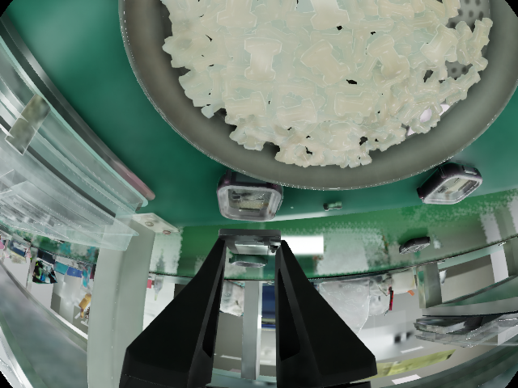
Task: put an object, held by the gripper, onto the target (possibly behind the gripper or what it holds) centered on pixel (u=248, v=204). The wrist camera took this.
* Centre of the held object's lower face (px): (253, 240)
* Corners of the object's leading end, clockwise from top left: (217, 228), (281, 229), (280, 249), (233, 248)
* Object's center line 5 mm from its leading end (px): (252, 249)
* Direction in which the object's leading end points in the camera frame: [0.05, -0.88, 0.48]
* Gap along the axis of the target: 22.4 mm
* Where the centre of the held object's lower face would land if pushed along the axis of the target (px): (254, 203)
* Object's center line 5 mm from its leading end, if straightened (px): (252, 249)
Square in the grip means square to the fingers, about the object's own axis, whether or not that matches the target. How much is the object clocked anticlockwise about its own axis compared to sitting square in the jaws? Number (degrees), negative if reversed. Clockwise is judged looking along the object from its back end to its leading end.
10.2
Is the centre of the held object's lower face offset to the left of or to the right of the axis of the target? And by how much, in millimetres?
3.6 mm right
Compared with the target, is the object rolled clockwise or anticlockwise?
Anticlockwise
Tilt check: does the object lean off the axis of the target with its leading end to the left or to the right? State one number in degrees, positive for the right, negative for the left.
0.7
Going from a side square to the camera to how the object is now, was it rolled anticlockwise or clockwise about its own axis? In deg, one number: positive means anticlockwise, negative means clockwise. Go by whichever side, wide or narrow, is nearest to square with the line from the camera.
7.0
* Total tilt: 1.0°
